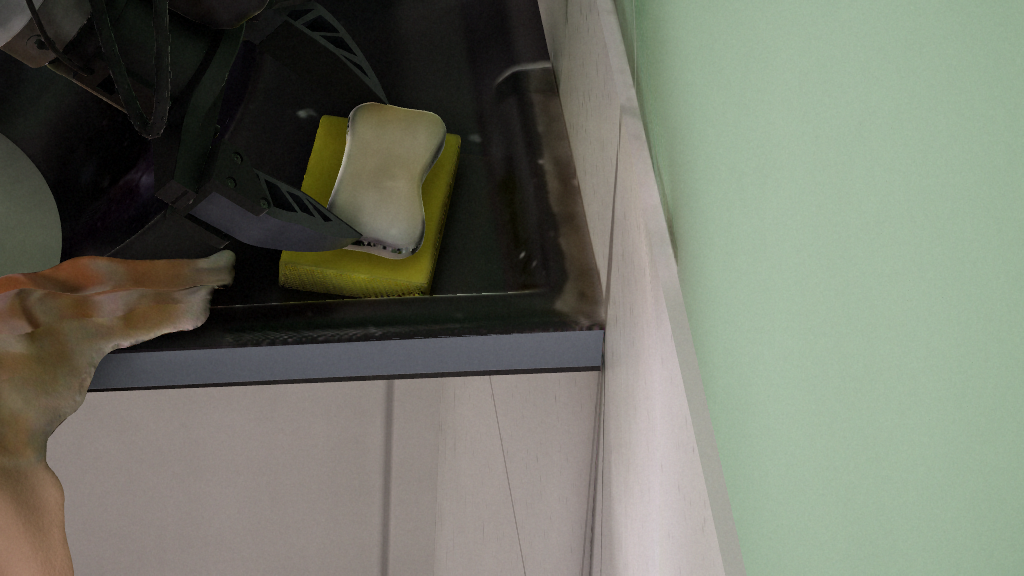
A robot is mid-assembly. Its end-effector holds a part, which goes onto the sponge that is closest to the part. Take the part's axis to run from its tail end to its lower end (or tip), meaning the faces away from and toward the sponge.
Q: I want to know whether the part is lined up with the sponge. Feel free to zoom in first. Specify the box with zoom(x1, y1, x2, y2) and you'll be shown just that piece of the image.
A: zoom(290, 0, 710, 420)
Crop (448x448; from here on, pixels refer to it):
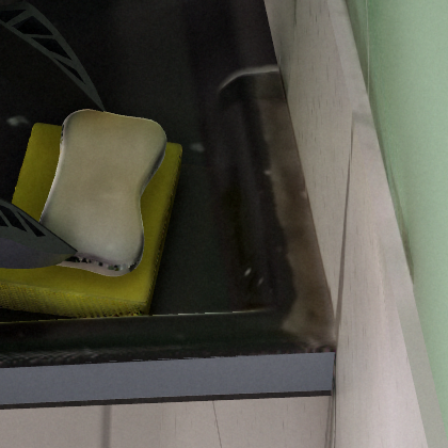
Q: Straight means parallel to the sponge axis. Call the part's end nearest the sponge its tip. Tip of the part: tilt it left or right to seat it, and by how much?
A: Right by 3°
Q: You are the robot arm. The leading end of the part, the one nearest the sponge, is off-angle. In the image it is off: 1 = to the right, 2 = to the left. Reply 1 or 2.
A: 2
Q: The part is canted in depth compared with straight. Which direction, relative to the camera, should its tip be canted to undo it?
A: Toward the camera
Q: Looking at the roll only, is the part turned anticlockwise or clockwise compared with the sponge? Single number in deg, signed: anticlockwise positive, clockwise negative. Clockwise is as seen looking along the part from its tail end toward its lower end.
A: 0
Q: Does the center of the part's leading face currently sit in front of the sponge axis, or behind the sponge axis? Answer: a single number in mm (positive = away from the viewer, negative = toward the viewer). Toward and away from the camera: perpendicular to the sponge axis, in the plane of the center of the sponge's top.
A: -5.2
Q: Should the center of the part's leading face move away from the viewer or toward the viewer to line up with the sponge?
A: away
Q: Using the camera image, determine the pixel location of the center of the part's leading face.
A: [99, 203]
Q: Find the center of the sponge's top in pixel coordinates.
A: [88, 209]
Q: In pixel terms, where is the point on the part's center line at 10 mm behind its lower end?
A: [101, 188]
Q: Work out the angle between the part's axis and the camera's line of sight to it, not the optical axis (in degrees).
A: 41 degrees
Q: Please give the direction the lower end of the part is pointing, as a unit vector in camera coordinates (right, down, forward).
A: [-0.10, 0.63, 0.77]
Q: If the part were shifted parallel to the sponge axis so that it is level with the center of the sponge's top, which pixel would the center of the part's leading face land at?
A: [99, 217]
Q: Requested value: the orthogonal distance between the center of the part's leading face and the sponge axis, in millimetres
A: 7.2 mm
